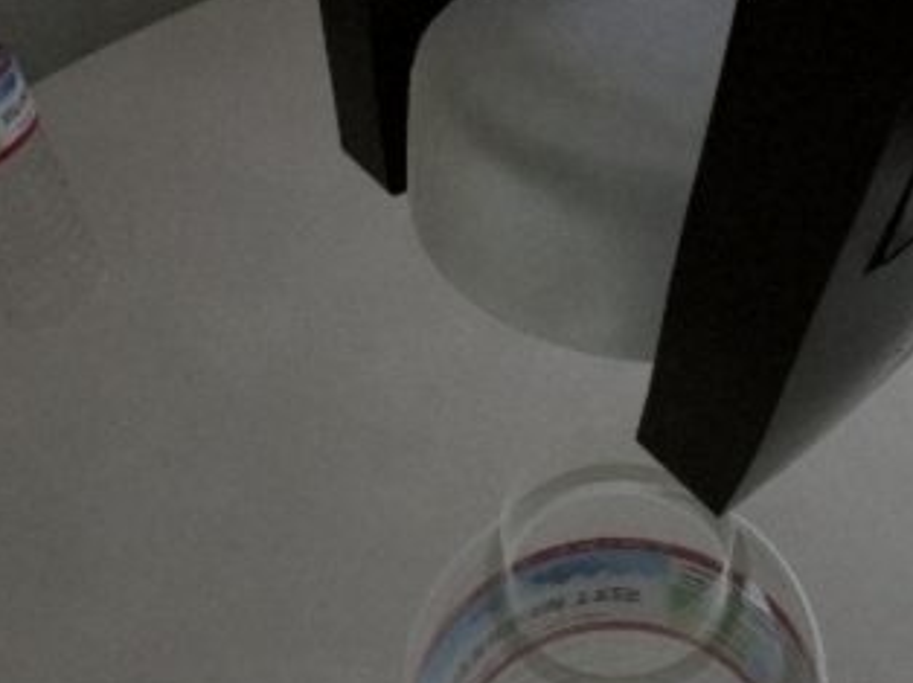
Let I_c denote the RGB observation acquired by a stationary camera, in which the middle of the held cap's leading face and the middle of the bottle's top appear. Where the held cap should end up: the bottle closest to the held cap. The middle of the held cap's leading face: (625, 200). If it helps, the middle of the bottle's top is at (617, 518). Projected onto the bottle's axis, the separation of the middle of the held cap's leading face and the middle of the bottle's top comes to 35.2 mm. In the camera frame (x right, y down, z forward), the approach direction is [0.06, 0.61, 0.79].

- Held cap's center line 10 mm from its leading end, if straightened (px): (623, 67)

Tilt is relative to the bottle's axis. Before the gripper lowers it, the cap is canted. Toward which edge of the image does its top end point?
Right

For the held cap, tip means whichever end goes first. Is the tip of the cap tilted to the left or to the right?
The tip is tilted to the left.

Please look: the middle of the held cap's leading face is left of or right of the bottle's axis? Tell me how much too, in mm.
Right, 0.6 mm

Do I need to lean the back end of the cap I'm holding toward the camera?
No.
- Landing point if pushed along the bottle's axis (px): (624, 500)

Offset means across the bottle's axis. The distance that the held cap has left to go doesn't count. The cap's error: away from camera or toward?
Away from the camera.

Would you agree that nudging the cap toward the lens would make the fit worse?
No
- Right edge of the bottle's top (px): (736, 518)
